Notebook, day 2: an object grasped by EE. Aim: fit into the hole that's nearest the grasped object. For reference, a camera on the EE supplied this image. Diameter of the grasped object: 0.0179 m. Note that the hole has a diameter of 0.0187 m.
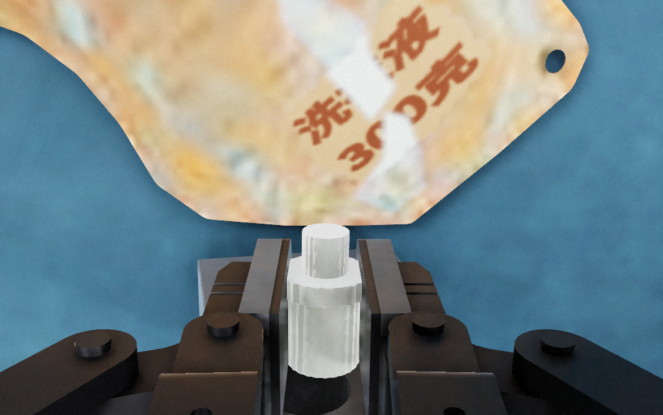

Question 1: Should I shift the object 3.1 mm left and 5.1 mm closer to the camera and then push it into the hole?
No. That move goes the wrong way. Swing the object's rear end 5 deg closer to the camera, pivoting on its leading end. Move the object 3.1 mm left and 5.1 mm farther from the camera. Then guide it straight in.
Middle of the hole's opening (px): (306, 387)
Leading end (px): (322, 361)
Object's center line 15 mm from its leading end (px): (324, 293)
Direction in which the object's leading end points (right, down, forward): [-0.03, 0.95, 0.30]
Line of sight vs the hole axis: 54 deg
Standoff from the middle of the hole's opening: 10.1 mm
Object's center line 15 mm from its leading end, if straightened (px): (324, 296)
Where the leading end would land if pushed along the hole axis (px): (321, 402)
